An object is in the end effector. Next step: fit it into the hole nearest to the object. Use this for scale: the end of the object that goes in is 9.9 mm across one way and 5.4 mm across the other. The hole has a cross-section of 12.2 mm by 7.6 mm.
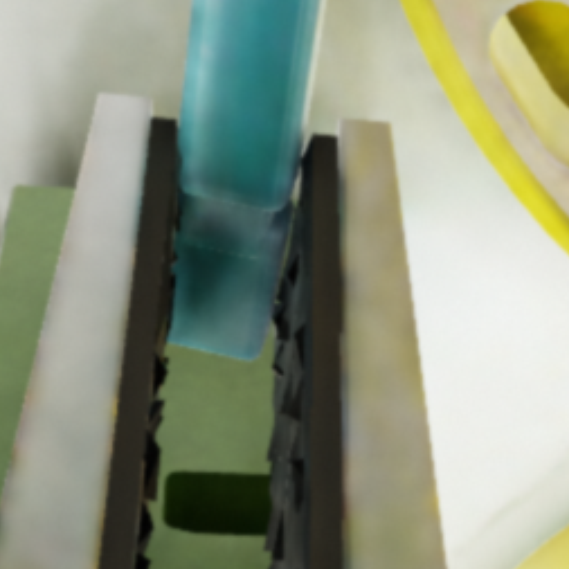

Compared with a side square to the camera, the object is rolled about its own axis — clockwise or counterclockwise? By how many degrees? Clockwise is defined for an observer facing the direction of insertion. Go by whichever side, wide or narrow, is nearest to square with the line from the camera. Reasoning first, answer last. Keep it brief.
Across its leading end, its midline runs from (152, 324) to (264, 350)
Square to the camera, that would run from (150, 330) to (265, 344)
So it's rolled about 10° clockwise
Answer: Clockwise, 10 degrees

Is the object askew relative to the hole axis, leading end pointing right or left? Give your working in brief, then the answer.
Leading end at (208, 337)
20 mm back along its center line: (235, 134)
If it were straight, that would be at (219, 134)
The difference has a component of 16.3 px right
At about 13.23 px/mm, that's 16.3 / 13.23 = 1.2 mm
Its rear end leans asin(1.2 / 20) = 3° that way, so its leading end points left
Answer: Left

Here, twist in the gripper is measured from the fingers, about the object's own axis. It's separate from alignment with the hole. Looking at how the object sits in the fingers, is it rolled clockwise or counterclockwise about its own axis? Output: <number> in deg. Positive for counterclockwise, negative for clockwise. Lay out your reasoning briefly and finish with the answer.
Across its leading end, its midline runs from (152, 324) to (264, 350)
Square in the fingers, that would run from (150, 331) to (265, 343)
So it's rolled about 12° clockwise
Answer: -12

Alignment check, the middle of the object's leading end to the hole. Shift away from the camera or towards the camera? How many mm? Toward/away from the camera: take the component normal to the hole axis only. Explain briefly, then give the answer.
Leading end at (208, 337), hole at (231, 503)
Gap along the axis ≈ 19.2 mm
Pushed straight in, it lands at (199, 502)
Its miss has a component of 1.1 px towards the camera
Scale that way ≈ 8.1 px/mm
Offset = 1.1 / 8.1 = 0.1 mm
Answer: Away, 0.1 mm

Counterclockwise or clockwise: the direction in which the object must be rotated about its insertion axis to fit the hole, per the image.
counterclockwise

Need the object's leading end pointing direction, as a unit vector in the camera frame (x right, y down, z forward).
[-0.16, 0.82, 0.55]
